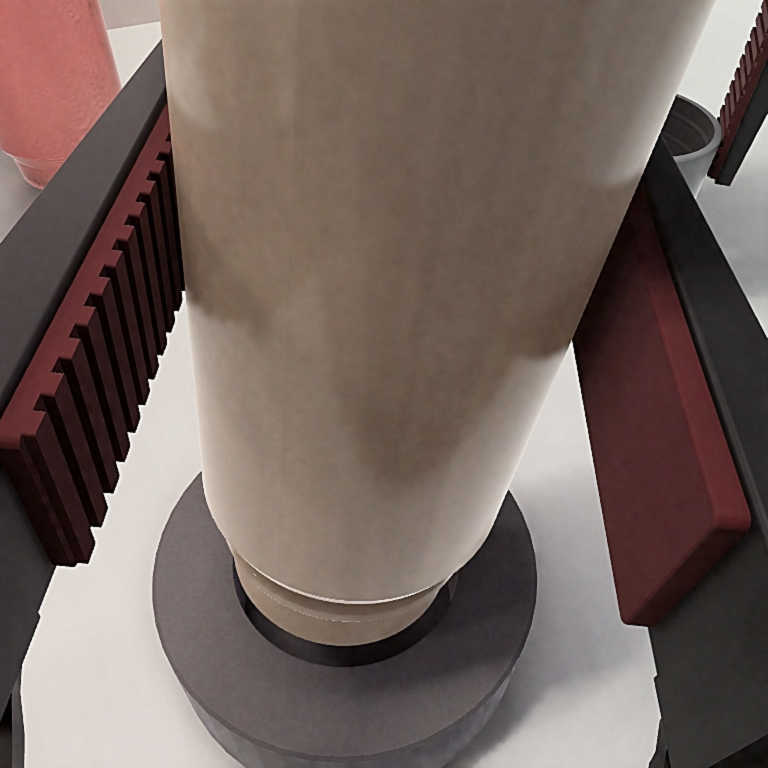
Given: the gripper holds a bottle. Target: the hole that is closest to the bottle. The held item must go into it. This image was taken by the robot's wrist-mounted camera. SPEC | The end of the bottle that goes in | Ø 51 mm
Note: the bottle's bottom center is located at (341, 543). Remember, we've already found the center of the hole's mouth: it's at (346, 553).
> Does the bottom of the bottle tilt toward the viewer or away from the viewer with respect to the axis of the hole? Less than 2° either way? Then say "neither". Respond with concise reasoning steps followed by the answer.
If it were straight, the bottle would be seen about 29° from end-on
It's seen about 32° from end-on
Its tail end leans 32 - 29 = 3° away from the viewer, so its bottom points toward the viewer
Answer: toward

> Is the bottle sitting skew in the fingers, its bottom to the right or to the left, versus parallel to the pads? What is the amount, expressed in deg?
0°

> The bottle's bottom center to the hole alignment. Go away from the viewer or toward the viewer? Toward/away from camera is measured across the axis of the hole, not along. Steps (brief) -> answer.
Bottom at (341, 543), hole at (346, 553)
Gap along the axis ≈ 11.9 mm
Pushed straight in, it lands at (343, 569)
Its miss has a component of 15.6 px toward the viewer
Scale that way ≈ 3.85 px/mm
Offset = 15.6 / 3.85 = 4.1 mm
Answer: away

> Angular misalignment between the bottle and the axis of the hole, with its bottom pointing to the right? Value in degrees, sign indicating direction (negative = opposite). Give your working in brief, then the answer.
Bottom at (341, 543)
50 mm back along its center line: (366, 388)
If it were straight, that would be at (335, 396)
The difference has a component of 31.1 px to the right
At about 5.86 px/mm, that's 31.1 / 5.86 = 5.3 mm
Its tail end leans asin(5.3 / 50) = 6° that way, so its bottom points to the left
Answer: -6

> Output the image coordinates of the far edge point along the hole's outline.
(343, 461)

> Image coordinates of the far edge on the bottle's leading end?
(338, 459)

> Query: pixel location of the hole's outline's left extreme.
(232, 559)

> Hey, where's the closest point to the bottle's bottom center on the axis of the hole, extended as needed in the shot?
(345, 527)
